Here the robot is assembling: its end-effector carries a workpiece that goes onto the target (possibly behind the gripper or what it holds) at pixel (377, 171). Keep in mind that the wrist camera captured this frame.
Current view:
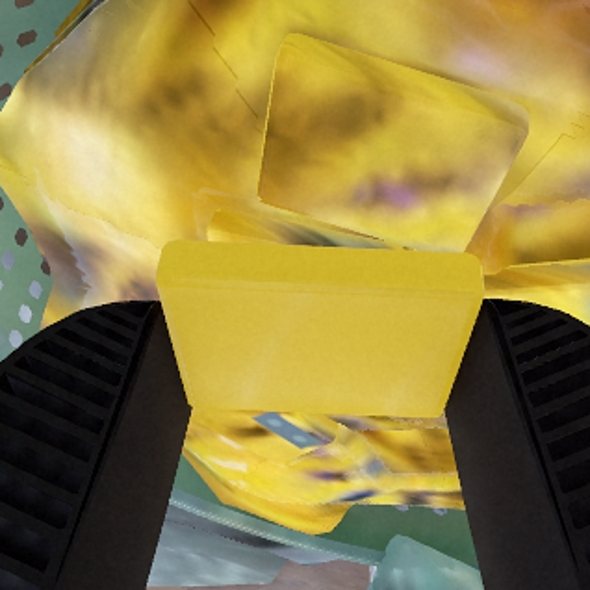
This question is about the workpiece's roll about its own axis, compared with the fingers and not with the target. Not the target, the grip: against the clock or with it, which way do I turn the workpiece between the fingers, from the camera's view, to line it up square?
against
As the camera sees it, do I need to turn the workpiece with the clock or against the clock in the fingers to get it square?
against
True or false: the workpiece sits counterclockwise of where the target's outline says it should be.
True.
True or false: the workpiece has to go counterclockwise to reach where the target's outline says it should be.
False.
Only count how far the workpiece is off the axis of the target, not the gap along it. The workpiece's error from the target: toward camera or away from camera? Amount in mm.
Away from camera, 3.1 mm.
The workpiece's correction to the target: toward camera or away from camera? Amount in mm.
Toward camera, 3.1 mm.
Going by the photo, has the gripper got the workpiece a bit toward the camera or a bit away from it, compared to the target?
A bit away from the camera, 3.1 mm.
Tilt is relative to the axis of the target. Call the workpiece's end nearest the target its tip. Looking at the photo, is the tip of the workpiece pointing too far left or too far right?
It's pointing too far left.
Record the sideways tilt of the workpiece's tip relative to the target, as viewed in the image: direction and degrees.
Left, 11°
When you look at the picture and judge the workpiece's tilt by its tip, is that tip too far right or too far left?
The tip is too far left.
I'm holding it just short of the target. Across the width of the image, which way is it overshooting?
To the left.
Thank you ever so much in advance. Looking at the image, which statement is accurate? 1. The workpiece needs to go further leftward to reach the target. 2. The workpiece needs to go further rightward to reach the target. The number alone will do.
2
